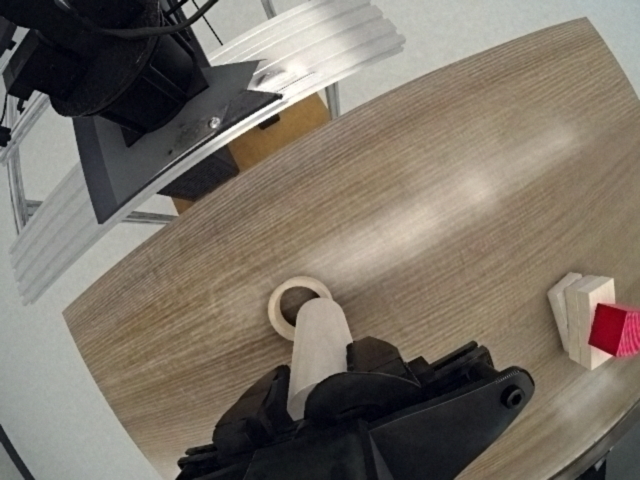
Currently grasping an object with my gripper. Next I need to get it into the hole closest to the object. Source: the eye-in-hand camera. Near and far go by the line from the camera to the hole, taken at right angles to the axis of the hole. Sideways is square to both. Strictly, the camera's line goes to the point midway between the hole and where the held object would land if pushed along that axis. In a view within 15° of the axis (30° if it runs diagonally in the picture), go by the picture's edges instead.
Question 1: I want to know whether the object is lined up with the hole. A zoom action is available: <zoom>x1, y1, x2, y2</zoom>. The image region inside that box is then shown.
<zoom>260, 250, 410, 400</zoom>
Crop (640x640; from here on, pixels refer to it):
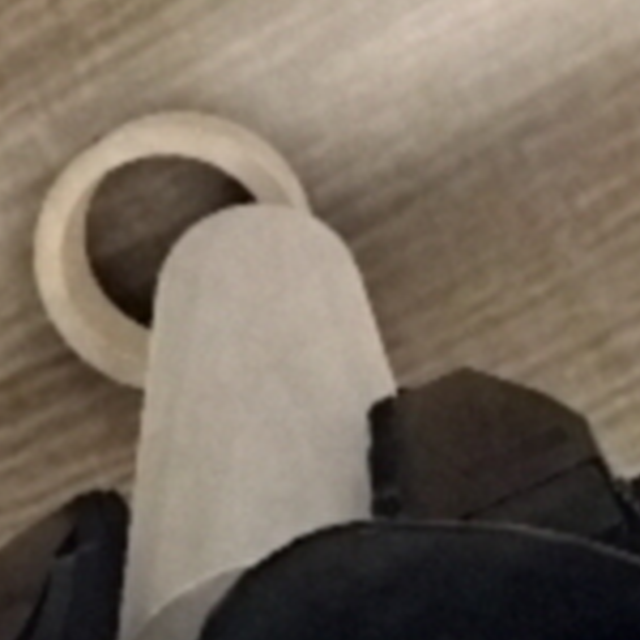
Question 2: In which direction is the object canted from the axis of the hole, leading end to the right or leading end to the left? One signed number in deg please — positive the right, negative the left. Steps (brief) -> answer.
Leading end at (259, 299)
50 mm back along its center line: (275, 463)
If it were straight, that would be at (217, 425)
The difference has a component of 70.1 px to the right
At about 9.32 px/mm, that's 70.1 / 9.32 = 7.5 mm
Its tail end leans asin(7.5 / 50) = 9° that way, so its leading end points to the left
=> -9
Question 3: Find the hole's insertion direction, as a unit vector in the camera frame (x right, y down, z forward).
[0.09, -0.01, 1.00]
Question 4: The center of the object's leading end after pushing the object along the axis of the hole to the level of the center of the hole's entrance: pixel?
(260, 294)
